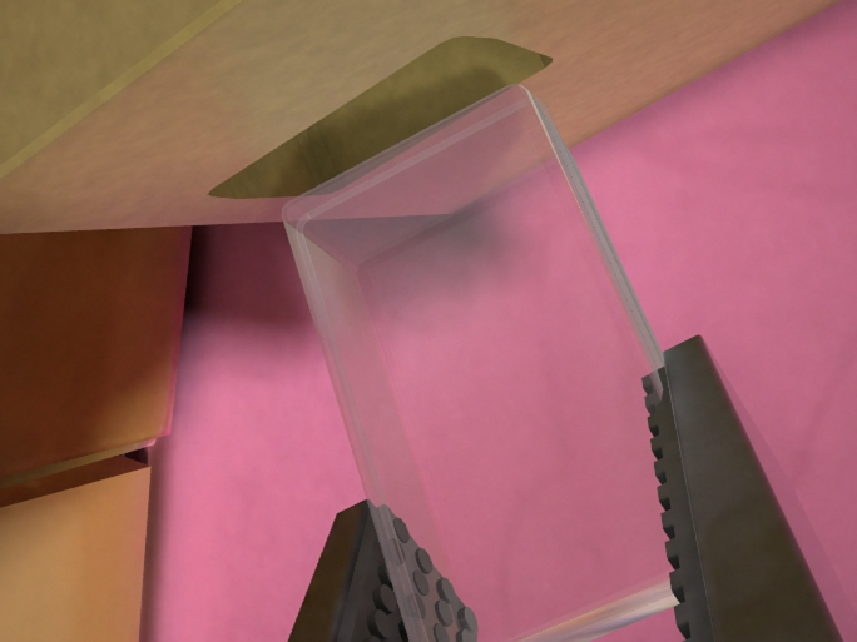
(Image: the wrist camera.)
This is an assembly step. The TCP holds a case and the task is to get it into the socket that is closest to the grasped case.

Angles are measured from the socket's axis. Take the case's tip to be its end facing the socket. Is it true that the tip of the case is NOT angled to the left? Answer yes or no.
yes
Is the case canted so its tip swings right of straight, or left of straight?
Right
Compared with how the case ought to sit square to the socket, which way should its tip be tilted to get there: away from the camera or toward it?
Toward it
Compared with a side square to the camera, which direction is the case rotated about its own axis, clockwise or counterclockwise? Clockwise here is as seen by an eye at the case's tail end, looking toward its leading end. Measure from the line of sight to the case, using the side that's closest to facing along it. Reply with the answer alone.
Counterclockwise
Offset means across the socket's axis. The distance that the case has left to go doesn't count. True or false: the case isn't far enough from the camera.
False
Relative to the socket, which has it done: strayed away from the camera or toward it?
away
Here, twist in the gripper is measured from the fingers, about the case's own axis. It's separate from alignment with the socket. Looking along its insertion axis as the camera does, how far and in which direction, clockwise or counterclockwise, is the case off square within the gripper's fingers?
It's 5° clockwise off square in the fingers.
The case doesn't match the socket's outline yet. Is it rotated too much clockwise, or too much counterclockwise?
It's rotated too much clockwise.
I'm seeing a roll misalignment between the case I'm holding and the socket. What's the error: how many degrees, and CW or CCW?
16° CW
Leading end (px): (427, 172)
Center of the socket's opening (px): (383, 126)
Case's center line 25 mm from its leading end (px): (487, 330)
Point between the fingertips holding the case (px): (558, 512)
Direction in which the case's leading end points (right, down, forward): [-0.32, -0.84, 0.44]
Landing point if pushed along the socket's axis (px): (414, 141)
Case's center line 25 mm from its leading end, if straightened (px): (499, 342)
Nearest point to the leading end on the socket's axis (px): (397, 160)
